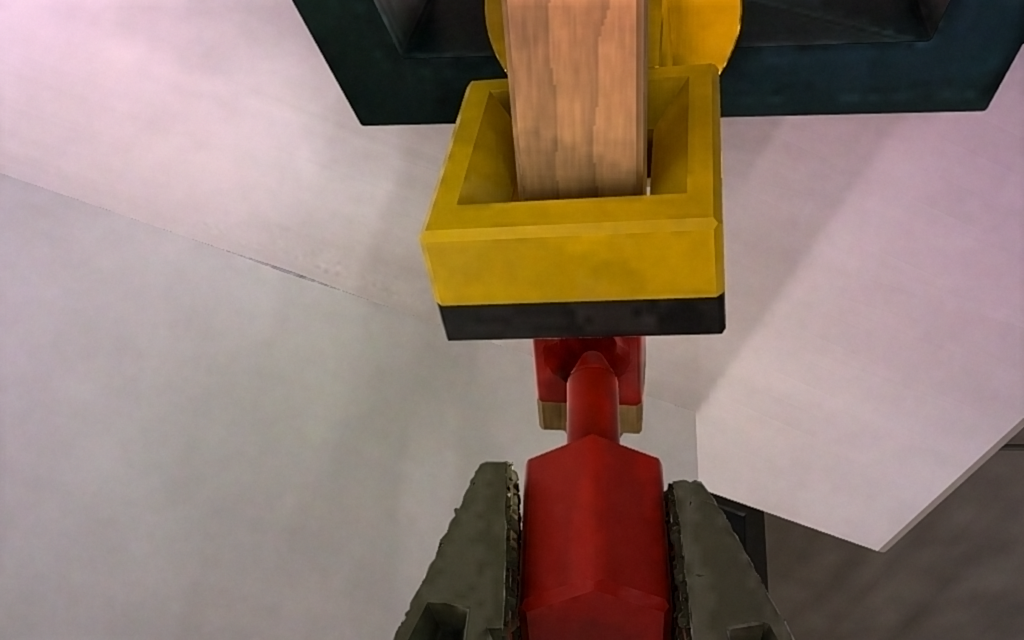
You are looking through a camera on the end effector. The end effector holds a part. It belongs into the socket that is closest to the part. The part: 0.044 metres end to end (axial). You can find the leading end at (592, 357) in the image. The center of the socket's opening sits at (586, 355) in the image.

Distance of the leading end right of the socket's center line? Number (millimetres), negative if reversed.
1
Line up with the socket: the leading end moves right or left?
Left
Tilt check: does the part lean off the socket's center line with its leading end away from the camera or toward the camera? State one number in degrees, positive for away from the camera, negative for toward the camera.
0
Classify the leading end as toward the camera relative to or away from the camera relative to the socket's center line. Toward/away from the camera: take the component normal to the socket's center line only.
Toward
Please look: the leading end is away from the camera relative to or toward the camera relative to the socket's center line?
Toward
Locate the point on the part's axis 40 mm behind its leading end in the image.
(595, 602)
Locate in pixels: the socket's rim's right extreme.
(626, 360)
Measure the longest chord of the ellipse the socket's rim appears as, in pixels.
80 px
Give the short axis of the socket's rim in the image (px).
57 px
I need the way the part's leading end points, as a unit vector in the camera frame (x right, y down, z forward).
[0.05, -0.68, 0.73]
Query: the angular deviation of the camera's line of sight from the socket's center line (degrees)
44°
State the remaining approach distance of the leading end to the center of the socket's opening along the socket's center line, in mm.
2 mm
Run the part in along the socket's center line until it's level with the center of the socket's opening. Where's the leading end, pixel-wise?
(593, 346)
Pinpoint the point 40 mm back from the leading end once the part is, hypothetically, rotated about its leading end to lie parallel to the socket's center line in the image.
(565, 598)
